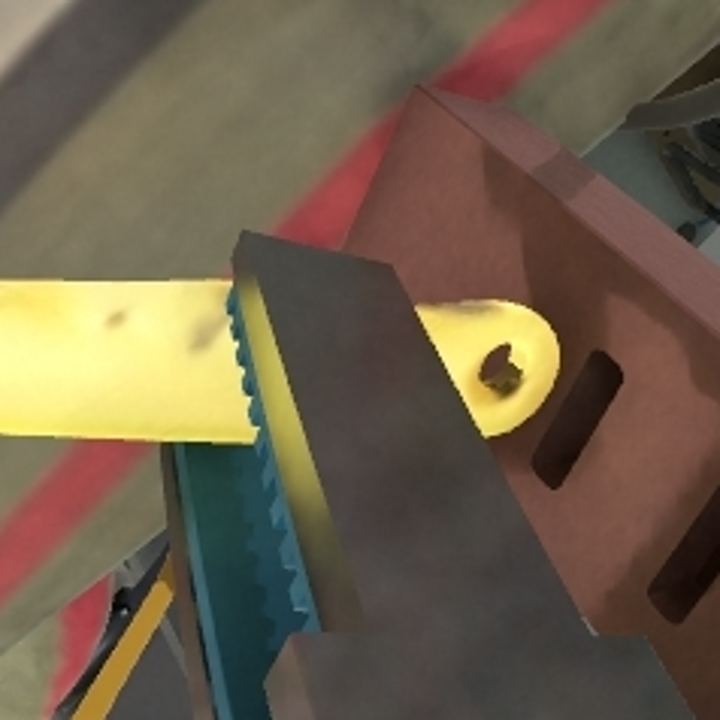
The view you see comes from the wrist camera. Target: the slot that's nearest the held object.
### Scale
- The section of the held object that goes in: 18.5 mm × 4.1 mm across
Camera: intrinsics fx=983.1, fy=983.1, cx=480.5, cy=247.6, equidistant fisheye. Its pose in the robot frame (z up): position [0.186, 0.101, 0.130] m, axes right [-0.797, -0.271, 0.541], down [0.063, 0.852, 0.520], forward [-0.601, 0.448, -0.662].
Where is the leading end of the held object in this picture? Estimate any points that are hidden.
[549, 372]
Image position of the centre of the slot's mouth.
[575, 421]
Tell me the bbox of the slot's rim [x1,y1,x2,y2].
[530, 350, 624, 489]
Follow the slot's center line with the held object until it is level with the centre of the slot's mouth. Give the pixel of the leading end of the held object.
[574, 372]
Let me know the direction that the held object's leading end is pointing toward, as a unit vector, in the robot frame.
[-0.99, 0.14, 0.06]
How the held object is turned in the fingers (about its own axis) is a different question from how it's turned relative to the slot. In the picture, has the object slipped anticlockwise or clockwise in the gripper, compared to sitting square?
anticlockwise
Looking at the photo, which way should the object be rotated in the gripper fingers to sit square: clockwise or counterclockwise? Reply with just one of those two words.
clockwise
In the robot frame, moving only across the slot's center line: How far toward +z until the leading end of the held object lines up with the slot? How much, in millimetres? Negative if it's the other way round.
4
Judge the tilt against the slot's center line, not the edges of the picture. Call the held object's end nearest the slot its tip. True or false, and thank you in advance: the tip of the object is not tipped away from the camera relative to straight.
True
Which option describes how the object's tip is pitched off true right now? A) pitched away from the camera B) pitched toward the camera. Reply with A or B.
B
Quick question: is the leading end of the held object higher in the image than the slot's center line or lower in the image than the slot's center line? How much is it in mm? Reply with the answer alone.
Higher, 7 mm
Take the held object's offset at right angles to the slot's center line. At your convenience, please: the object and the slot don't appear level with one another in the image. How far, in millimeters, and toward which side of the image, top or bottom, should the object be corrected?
Toward the bottom, 7 mm
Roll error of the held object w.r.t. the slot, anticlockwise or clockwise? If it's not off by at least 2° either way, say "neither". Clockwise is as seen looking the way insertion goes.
Anticlockwise
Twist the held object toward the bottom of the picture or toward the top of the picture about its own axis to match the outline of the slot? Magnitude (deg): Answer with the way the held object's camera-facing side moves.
Down, 9°
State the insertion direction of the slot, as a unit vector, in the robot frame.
[-0.98, 0.19, 0.00]
